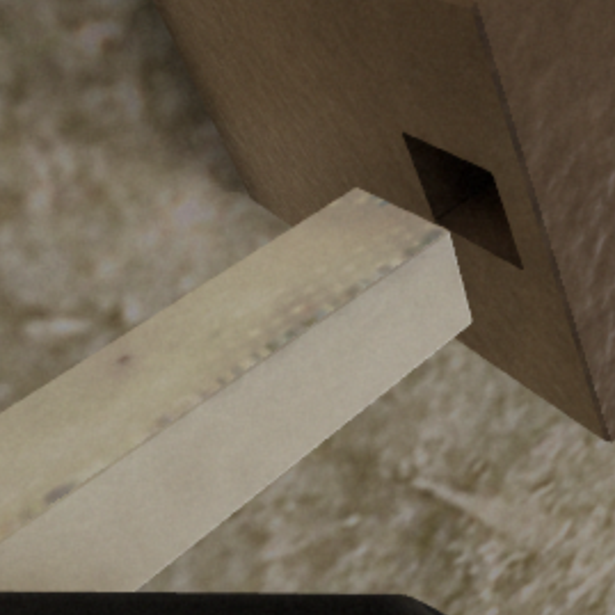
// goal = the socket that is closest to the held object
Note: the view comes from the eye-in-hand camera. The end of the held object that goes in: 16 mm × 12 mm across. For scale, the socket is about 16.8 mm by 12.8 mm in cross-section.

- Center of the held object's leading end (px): x=416, y=250
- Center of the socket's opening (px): x=461, y=199
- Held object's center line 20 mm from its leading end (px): x=255, y=362
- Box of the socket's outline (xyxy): [400, 130, 524, 271]
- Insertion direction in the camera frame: [0.77, -0.54, 0.33]
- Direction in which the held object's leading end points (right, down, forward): [0.75, -0.53, 0.40]
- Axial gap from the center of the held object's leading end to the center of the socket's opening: 8.8 mm
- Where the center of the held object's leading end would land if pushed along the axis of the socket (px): x=482, y=204
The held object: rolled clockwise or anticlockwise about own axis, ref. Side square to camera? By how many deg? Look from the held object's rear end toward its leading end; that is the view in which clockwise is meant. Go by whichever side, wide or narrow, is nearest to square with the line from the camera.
36° clockwise
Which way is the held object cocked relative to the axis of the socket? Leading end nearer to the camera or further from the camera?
Further
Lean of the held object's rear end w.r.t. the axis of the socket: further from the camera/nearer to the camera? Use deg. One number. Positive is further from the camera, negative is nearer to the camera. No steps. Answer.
-4
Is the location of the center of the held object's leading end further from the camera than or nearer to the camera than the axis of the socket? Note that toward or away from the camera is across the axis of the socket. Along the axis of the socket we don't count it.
Nearer
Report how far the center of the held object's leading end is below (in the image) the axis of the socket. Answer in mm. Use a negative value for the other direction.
1.7
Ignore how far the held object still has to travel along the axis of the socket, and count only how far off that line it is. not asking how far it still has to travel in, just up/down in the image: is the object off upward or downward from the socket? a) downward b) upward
a
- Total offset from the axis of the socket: 4.3 mm
